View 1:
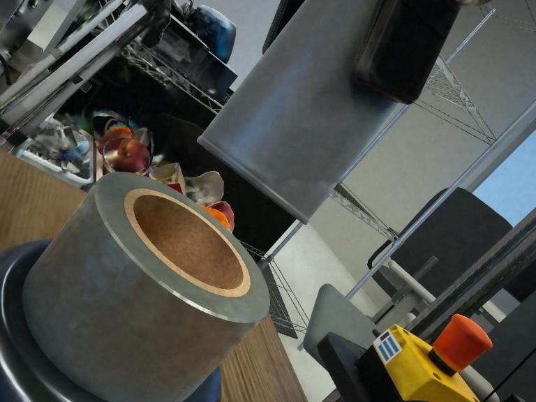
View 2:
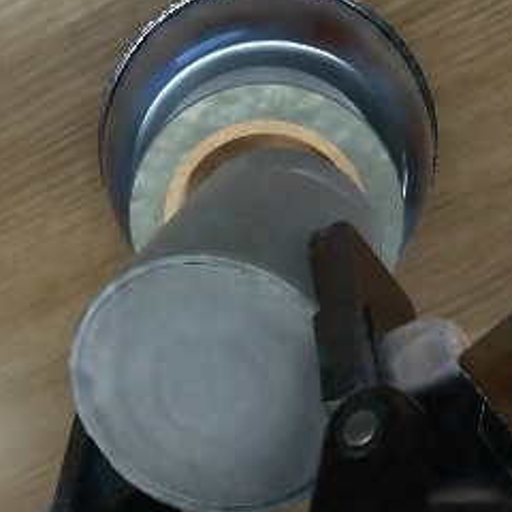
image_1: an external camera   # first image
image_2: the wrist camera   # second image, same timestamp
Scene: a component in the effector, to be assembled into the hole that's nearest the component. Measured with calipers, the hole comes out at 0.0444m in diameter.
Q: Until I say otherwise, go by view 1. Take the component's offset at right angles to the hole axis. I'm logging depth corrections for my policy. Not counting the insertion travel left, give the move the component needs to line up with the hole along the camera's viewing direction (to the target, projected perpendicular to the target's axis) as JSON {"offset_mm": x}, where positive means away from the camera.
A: {"offset_mm": 3.2}

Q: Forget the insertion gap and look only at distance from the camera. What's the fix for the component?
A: Move it away from the camera.

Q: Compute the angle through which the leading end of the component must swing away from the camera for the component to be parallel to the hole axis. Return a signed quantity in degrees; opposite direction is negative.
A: 11
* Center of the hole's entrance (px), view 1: x=191, y=239
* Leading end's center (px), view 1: x=251, y=183
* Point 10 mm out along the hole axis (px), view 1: x=210, y=217
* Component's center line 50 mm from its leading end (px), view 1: x=349, y=56
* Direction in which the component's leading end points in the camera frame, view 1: [-0.61, 0.79, 0.02]
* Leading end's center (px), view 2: x=281, y=243
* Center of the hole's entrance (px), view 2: x=265, y=220
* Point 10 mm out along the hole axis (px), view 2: x=265, y=232
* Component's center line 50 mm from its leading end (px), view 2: x=228, y=349
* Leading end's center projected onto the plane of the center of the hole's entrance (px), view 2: x=278, y=209
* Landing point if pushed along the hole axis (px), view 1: x=196, y=248

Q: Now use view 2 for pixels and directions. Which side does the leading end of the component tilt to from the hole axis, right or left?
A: Right

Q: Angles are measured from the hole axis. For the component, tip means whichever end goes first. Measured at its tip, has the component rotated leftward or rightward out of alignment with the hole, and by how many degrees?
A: Rightward, 11°
